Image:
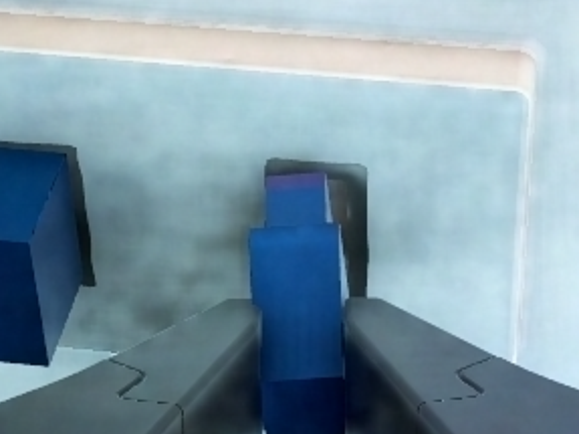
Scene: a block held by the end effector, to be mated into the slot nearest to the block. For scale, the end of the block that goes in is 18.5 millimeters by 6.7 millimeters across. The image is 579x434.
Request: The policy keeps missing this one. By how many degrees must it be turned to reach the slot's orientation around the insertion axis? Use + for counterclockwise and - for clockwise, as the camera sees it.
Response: -4°

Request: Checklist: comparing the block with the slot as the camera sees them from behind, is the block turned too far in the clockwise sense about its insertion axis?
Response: No

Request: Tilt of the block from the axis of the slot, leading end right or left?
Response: left

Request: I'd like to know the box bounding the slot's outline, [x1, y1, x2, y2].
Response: [285, 175, 349, 297]

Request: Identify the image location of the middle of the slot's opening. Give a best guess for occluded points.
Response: (318, 237)

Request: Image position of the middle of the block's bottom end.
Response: (304, 232)

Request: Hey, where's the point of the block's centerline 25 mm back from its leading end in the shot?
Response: (304, 402)

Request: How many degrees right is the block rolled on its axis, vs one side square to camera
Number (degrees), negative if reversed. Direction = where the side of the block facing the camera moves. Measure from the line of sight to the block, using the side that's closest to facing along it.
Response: -6

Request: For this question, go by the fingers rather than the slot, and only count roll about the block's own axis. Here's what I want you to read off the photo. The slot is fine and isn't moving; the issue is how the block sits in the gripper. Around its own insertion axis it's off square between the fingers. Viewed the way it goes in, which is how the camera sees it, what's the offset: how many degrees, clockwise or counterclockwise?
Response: 6 degrees counterclockwise

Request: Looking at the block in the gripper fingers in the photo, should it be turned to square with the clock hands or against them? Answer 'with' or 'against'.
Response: with

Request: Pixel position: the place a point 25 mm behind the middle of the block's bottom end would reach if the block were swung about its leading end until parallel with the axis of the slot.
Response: (266, 394)

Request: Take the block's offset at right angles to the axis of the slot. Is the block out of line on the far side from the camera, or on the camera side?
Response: On the camera side, 10.0 mm.

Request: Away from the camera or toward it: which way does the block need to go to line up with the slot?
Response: away

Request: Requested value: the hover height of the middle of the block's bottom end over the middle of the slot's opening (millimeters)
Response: 10.2 mm

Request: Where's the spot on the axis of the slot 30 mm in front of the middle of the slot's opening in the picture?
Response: (275, 422)

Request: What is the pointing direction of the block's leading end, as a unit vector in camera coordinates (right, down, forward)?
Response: [0.02, -0.63, 0.78]
